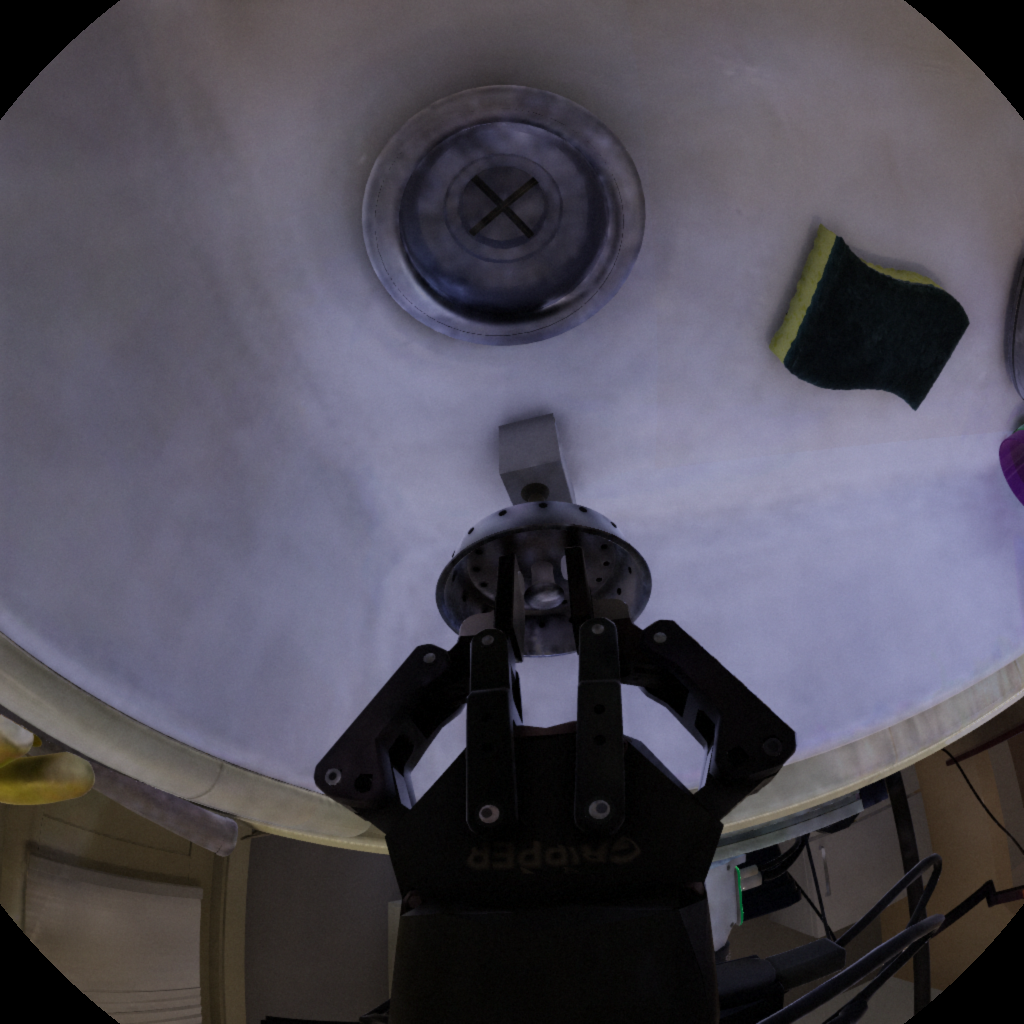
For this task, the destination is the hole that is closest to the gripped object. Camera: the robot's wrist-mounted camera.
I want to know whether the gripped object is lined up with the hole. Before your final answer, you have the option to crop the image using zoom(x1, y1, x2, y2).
zoom(470, 460, 570, 560)
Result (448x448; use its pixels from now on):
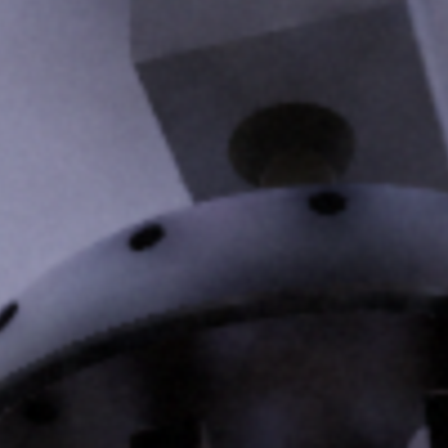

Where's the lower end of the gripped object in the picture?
(296, 172)

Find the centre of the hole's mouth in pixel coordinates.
(292, 148)

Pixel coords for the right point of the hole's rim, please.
(356, 143)

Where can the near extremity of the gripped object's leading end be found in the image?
(293, 143)

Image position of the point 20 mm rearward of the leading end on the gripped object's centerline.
(307, 302)

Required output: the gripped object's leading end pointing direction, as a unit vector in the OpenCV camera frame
[-0.01, -0.66, 0.75]

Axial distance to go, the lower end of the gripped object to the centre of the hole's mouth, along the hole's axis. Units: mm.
1.5 mm

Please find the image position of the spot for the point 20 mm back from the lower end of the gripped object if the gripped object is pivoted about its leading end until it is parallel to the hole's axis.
(309, 317)

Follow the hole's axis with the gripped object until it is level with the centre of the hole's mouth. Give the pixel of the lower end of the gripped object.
(295, 162)

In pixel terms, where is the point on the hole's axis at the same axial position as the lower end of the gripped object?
(293, 158)

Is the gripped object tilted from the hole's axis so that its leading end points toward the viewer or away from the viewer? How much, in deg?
6° away

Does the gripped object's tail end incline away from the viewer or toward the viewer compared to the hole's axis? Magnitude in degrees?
6° toward

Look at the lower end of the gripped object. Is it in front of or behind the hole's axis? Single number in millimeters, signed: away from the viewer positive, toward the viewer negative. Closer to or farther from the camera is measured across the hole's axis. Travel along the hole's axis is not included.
2.1

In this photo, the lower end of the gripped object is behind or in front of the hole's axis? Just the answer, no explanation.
behind

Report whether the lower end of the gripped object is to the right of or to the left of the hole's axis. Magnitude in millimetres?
0.2 mm right
